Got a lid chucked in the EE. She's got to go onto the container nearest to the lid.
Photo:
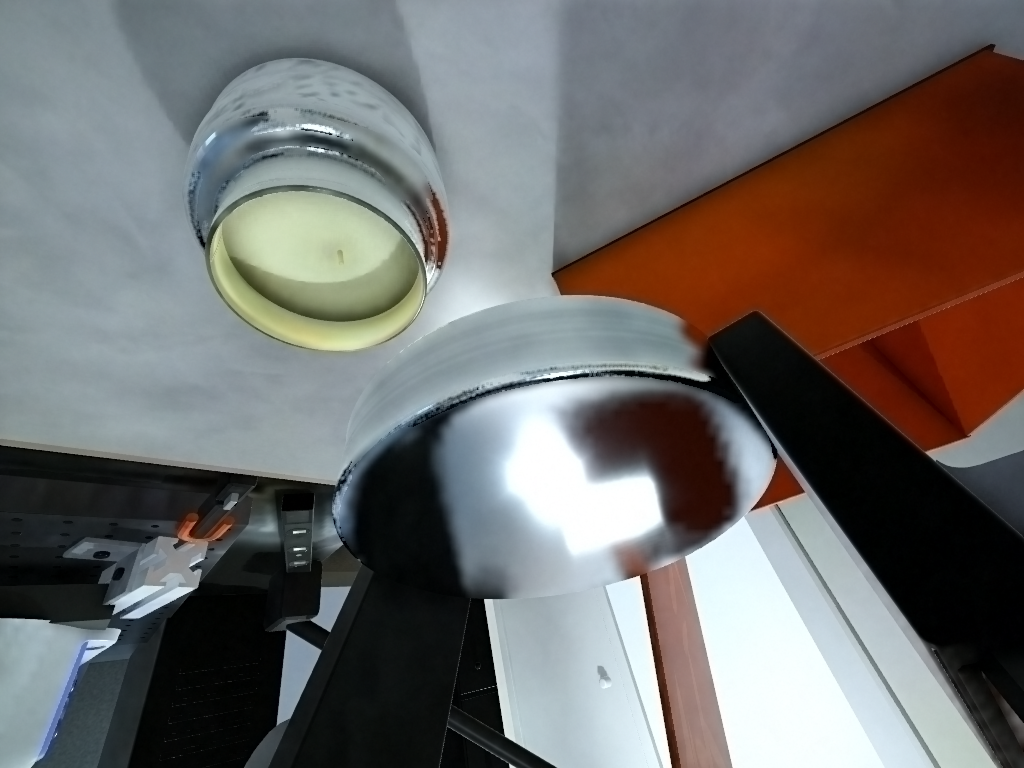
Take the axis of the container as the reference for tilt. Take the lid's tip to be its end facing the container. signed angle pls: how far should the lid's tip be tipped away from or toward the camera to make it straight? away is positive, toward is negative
-7°
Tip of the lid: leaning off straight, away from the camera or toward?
Away
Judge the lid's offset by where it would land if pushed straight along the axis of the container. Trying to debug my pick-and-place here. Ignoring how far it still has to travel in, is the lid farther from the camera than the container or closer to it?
Closer
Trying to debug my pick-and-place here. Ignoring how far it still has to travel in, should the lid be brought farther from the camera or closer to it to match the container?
Farther
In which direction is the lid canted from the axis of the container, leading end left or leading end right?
right
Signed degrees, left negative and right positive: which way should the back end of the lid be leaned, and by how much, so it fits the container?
+7°
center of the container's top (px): x=326, y=285
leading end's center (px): x=544, y=454
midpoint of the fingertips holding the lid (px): x=566, y=475
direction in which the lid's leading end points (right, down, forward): [-0.10, -0.70, 0.71]
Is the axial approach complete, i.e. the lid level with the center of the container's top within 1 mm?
no
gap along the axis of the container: 74.5 mm
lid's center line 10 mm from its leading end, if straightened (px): x=560, y=510
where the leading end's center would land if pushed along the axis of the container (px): x=476, y=218
